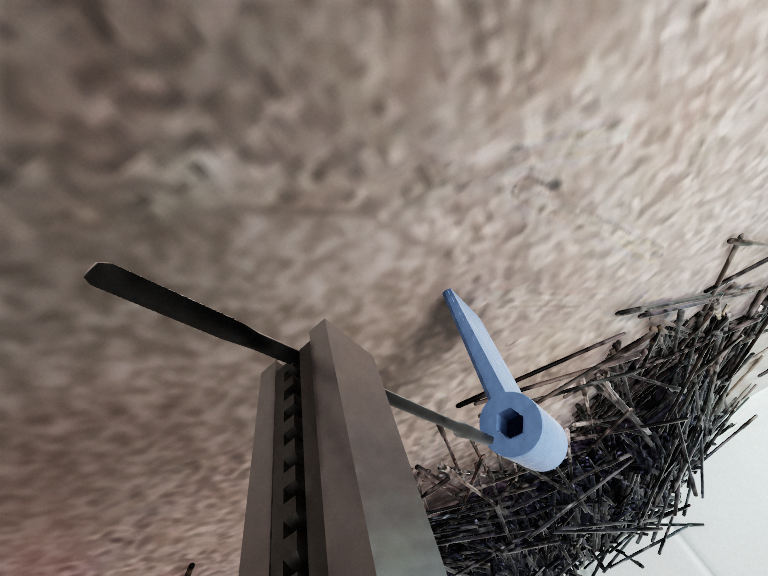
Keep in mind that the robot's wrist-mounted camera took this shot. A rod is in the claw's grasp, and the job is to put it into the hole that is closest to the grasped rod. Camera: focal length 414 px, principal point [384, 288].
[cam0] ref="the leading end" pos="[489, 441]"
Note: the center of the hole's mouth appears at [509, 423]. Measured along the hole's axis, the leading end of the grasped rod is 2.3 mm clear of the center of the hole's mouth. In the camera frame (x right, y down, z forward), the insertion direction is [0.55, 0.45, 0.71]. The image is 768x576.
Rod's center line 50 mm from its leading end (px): [409, 406]
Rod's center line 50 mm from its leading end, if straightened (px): [410, 400]
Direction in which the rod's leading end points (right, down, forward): [0.55, 0.42, 0.72]
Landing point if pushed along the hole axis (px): [492, 442]
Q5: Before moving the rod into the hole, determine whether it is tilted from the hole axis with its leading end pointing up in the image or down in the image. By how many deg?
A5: Up, 1°
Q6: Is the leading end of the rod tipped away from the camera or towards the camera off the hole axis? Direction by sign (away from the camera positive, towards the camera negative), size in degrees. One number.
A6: +1
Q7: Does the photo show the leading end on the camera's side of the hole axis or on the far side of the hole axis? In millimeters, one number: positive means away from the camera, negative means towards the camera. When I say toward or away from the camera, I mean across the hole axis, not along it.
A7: +2
